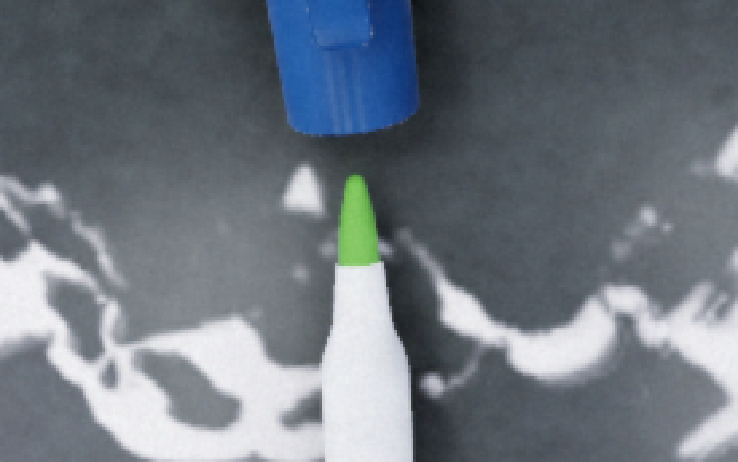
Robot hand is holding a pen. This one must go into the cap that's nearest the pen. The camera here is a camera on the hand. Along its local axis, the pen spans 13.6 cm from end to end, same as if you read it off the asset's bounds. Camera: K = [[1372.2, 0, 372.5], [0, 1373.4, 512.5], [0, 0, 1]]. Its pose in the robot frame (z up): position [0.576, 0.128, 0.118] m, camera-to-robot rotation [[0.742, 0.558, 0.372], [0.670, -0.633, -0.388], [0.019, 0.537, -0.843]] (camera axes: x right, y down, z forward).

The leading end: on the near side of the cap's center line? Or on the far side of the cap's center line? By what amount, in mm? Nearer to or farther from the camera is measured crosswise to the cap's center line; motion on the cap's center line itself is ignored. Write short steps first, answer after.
Leading end at [355, 174], cap at [354, 114]
Gap along the axis ≈ 6.2 mm
Pushed straight in, it lands at [345, 102]
Its miss has a component of 12.5 px to the far side
Scale that way ≈ 3.53 px/mm
Offset = 12.5 / 3.53 = 3.5 mm
So: far side, 3.5 mm

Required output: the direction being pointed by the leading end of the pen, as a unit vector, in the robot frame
[-0.69, 0.70, -0.18]

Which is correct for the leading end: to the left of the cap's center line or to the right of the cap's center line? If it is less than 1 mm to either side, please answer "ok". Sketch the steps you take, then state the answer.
Leading end at [355, 174], cap at [354, 114]
Gap along the axis ≈ 6.2 mm
Pushed straight in, it lands at [345, 102]
Its miss has a component of 7.3 px left
Scale that way ≈ 12.11 px/mm
Offset = 7.3 / 12.11 = 0.6 mm
So: ok

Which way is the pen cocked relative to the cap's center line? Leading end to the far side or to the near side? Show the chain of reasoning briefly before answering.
Leading end at [355, 174]
20 mm back along its center line: [366, 396]
If it were straight, that would be at [383, 379]
The difference has a component of 17.8 px to the near side
At about 4.99 px/mm, that's 17.8 / 4.99 = 3.6 mm
Its back end leans asin(3.6 / 20) = 10° that way, so its leading end points to the far side
So: far side

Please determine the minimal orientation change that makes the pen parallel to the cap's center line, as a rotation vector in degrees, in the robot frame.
[7, 8, 5]

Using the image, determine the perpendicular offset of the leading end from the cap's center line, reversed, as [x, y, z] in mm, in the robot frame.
[0.5, 0.5, 3.5]

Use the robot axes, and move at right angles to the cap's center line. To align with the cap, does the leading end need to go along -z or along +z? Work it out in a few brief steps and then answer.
Move right ≈ 0.6 mm, along [0.65, 0.76, -0.03]
Move to the far side ≈ -3.5 mm, along [-0.03, -0.02, -1.00]
z: 0.6 × -0.03 + -3.5 × -1.0 = 3.5 mm
So: +z

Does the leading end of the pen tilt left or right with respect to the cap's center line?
right

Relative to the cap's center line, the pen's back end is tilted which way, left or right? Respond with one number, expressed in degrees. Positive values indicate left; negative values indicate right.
5
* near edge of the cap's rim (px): [356, 131]
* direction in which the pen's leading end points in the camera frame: [-0.05, -0.92, -0.38]
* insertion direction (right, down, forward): [-0.13, -0.83, -0.54]
